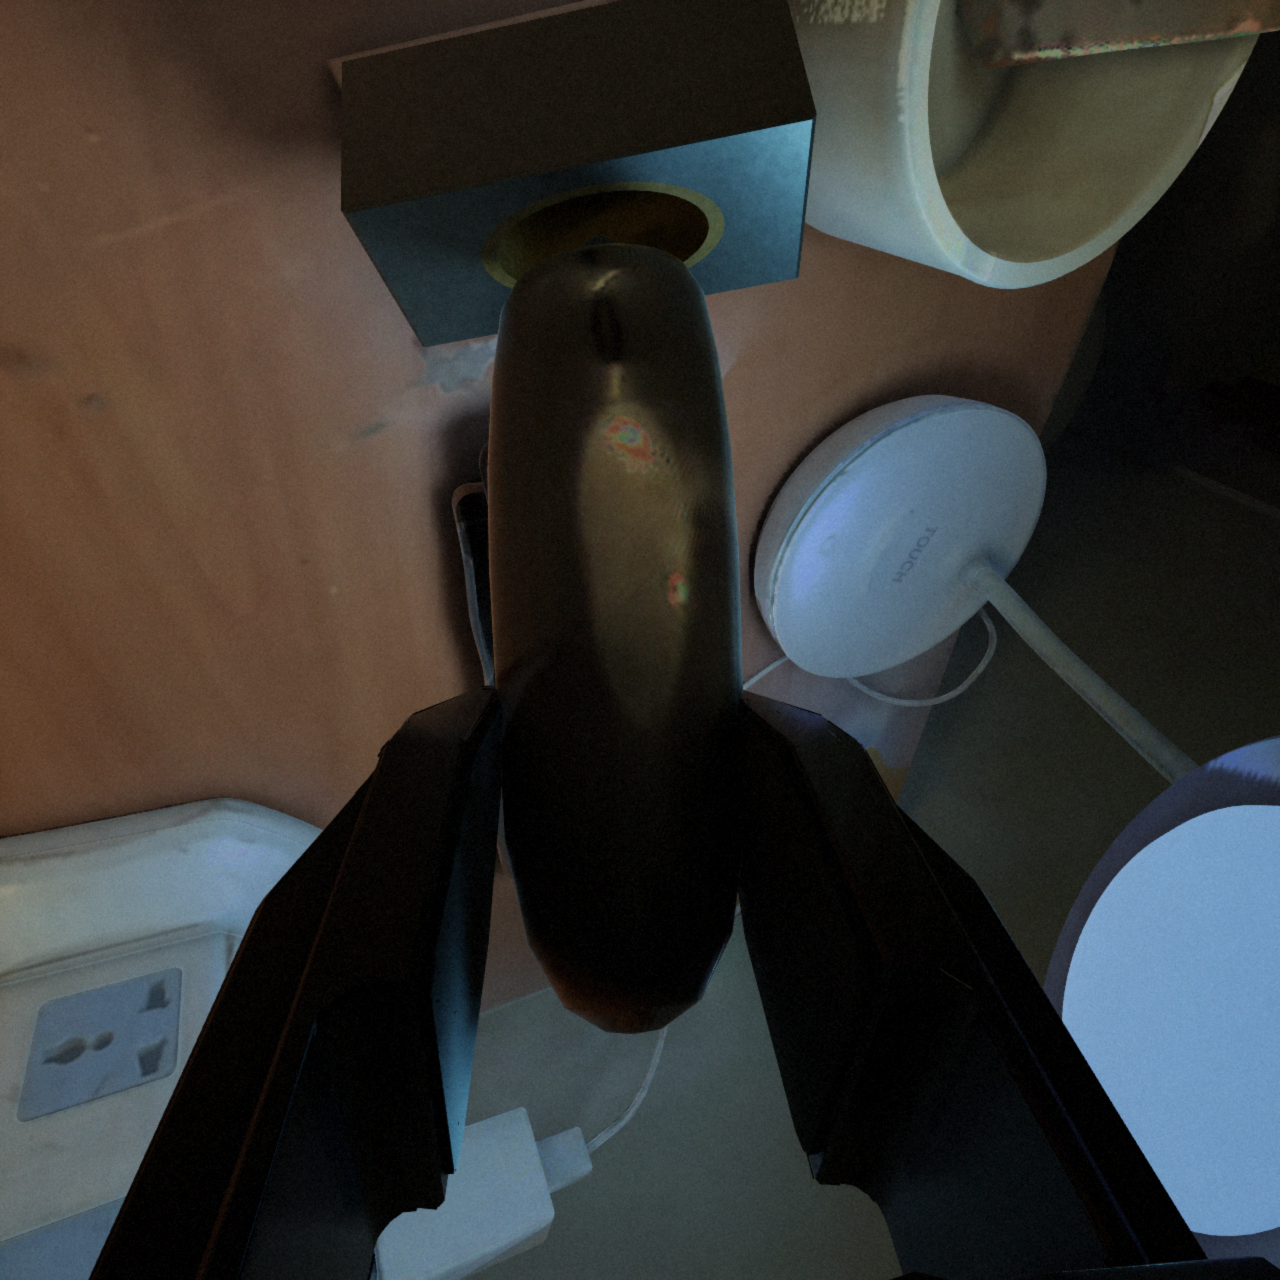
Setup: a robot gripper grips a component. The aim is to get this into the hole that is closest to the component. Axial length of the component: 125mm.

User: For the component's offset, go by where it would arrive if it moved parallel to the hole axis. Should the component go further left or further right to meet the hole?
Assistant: right
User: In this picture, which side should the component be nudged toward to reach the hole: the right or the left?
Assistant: It should be nudged toward the right.
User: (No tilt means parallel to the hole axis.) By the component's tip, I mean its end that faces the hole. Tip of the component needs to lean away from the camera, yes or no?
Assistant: No
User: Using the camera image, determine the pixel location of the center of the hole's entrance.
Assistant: (602, 244)
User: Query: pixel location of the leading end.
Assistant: (599, 251)
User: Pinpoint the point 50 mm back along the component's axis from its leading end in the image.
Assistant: (609, 472)
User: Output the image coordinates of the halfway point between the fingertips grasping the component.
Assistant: (610, 701)
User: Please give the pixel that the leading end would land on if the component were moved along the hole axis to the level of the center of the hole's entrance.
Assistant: (598, 244)
